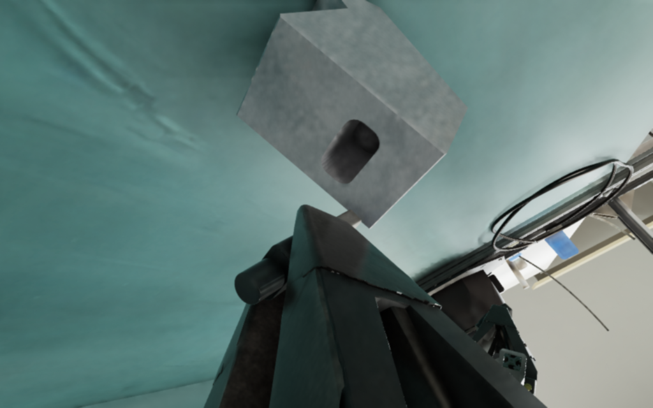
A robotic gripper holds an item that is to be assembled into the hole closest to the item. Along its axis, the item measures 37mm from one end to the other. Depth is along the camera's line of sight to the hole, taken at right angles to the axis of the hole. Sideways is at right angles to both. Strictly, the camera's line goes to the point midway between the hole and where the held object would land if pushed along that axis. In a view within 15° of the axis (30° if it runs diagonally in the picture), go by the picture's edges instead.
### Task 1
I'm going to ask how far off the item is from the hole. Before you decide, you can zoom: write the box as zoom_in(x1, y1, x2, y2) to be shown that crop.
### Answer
zoom_in(80, 20, 430, 370)
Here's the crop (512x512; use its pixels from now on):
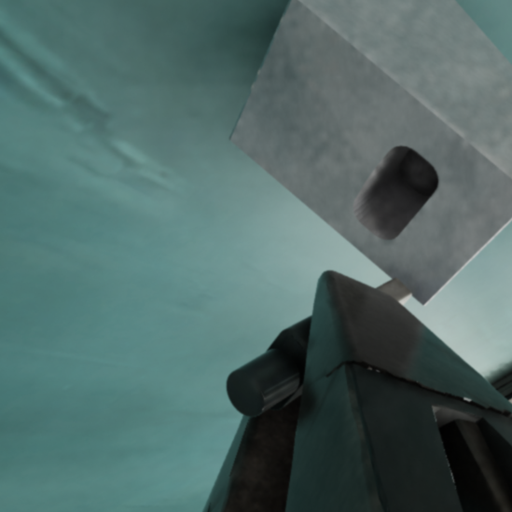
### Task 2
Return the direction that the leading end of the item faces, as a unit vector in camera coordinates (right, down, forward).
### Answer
[0.52, -0.24, 0.82]
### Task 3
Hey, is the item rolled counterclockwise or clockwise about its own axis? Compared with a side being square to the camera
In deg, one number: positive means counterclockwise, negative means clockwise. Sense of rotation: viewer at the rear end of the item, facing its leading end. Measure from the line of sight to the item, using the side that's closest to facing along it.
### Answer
+14
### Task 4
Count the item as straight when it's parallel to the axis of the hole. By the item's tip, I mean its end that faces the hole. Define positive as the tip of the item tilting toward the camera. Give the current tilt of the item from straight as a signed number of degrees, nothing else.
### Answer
-6
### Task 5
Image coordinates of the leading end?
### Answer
[385, 306]
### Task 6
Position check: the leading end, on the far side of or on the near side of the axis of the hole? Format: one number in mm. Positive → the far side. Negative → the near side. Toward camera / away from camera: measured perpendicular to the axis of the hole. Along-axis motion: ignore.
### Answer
+16.9
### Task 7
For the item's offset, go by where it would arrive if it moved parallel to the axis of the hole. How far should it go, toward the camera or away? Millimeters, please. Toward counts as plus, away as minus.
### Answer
+16.9 mm
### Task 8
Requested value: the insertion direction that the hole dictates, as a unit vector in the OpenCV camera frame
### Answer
[0.43, -0.46, 0.78]
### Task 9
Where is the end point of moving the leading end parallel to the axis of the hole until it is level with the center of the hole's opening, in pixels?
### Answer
[391, 298]
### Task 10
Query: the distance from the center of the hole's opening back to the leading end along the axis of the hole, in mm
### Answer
2.9 mm
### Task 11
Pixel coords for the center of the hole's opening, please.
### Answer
[393, 195]
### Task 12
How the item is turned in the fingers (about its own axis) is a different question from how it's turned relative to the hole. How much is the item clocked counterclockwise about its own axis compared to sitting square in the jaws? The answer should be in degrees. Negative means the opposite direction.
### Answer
+1
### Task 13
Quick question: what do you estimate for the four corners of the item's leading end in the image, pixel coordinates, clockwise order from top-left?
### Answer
[395, 276], [413, 294], [376, 334], [360, 317]
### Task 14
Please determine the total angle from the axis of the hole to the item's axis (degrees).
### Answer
14°
